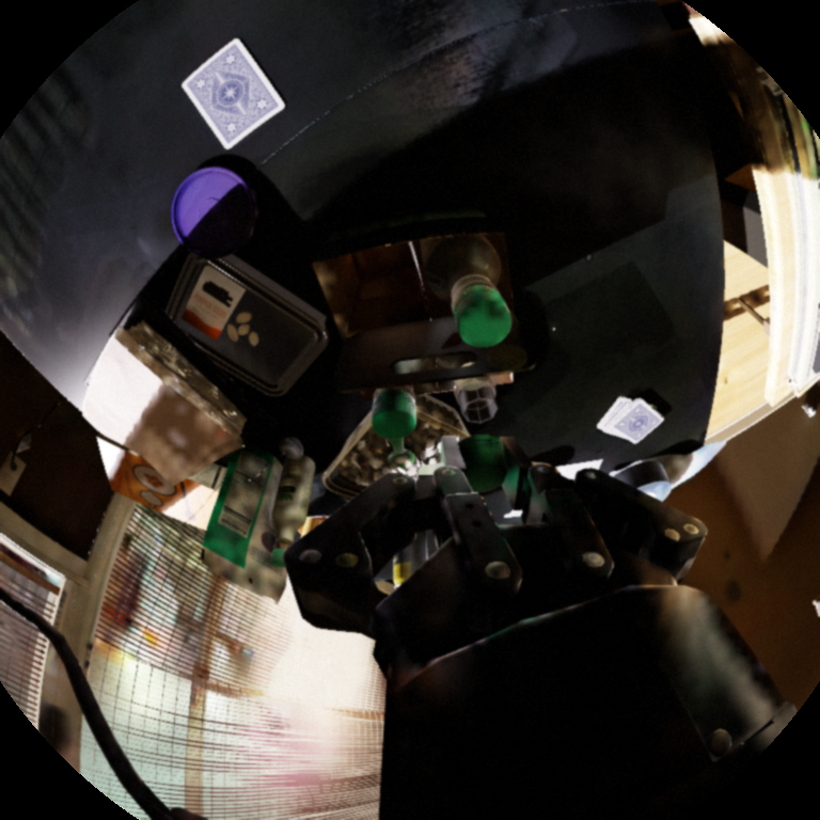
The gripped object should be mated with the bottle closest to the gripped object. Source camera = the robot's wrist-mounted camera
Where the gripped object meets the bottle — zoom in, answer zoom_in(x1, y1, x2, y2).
zoom_in(420, 360, 560, 500)
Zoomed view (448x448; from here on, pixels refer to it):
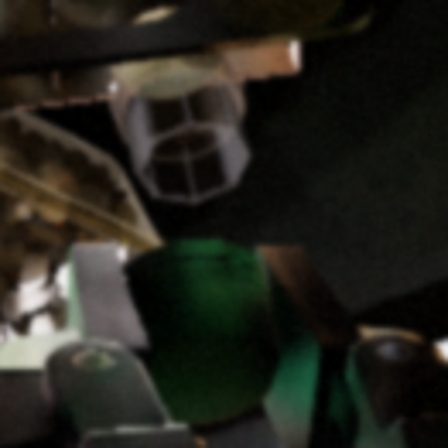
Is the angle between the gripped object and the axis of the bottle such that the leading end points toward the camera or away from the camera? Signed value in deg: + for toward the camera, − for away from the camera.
0
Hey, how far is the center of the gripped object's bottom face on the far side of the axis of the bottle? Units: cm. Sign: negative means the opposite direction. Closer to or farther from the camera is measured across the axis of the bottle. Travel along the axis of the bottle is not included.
-0.2
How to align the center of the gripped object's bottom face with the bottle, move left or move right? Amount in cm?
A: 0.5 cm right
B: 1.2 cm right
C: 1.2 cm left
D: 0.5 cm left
A
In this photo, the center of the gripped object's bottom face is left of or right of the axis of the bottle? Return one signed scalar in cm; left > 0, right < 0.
0.5
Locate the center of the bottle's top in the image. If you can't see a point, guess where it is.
(191, 163)
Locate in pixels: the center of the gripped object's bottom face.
(187, 289)
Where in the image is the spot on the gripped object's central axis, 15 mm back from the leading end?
(199, 368)
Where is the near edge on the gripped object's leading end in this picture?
(176, 240)
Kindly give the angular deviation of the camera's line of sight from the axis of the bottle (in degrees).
46°
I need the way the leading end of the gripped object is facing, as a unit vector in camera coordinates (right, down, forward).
[0.01, -0.71, 0.70]
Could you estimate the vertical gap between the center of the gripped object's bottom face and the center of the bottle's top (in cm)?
2.8 cm
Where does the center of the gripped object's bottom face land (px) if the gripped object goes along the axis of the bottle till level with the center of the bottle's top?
(163, 162)
